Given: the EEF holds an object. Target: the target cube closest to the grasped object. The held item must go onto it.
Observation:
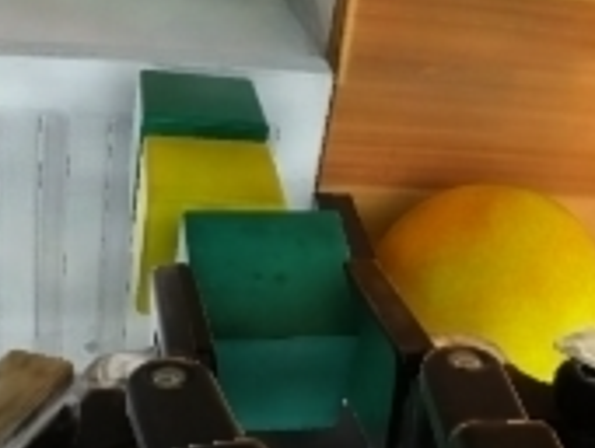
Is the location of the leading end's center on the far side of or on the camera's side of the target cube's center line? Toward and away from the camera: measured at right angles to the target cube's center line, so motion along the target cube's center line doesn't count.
Camera's side
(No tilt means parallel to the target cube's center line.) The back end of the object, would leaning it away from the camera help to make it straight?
No
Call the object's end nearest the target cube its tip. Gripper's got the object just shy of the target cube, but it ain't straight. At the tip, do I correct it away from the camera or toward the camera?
Away
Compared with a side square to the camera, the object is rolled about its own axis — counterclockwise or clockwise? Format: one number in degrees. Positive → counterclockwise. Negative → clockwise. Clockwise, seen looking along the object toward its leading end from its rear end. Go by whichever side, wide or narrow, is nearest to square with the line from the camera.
-14
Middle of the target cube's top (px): (210, 264)
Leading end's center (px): (250, 262)
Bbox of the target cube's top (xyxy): [135, 200, 290, 322]
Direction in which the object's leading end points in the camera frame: [-0.05, -0.69, 0.72]
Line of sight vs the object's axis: 50 deg
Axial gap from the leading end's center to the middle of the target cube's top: 12 mm
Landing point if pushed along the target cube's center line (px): (243, 228)
